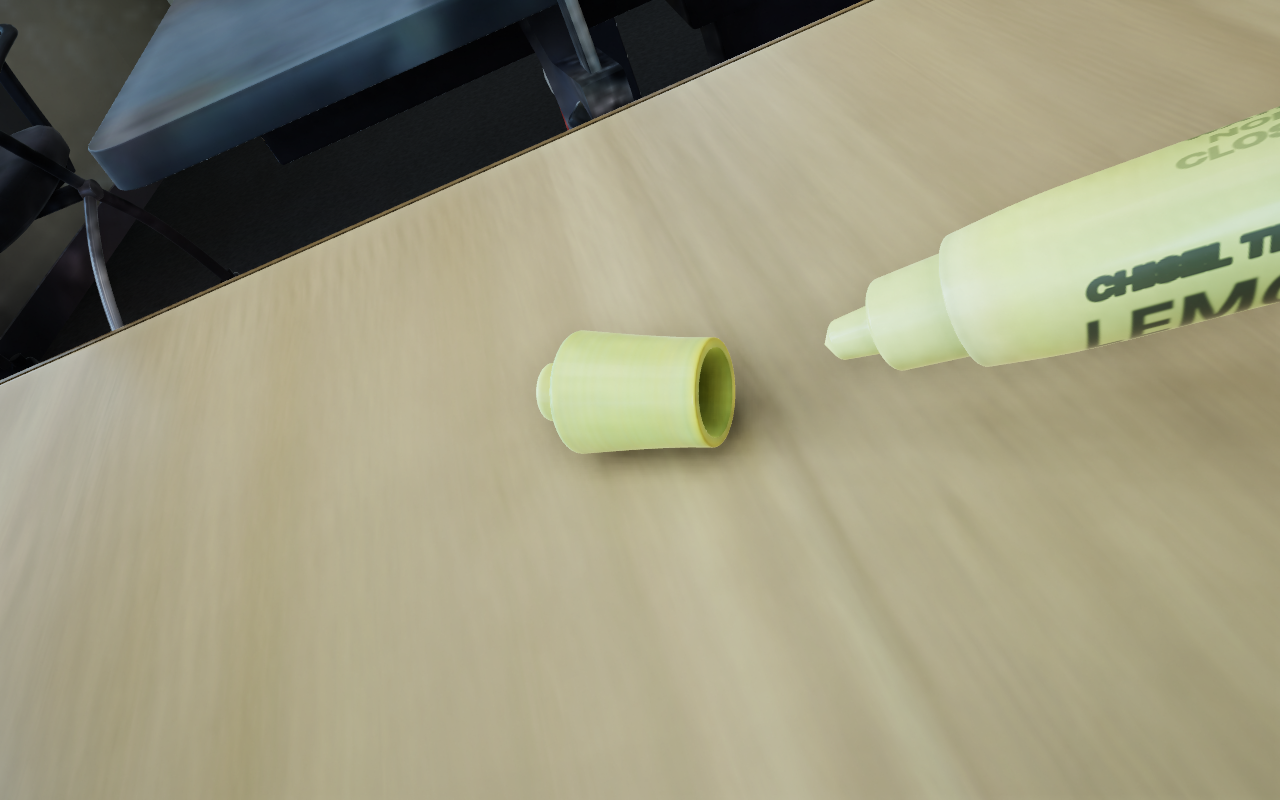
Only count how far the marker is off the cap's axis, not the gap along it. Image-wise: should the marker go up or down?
Down
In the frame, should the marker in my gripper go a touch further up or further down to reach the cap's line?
down
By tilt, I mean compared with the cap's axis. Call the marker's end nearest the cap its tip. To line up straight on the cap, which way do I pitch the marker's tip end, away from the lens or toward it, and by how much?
Toward the lens, 13°
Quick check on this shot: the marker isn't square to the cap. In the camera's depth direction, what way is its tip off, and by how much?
Away from the camera, 13°
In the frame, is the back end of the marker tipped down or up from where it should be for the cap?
up
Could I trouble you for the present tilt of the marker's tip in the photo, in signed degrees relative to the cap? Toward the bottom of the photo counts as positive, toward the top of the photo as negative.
+14°
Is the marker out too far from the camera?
No
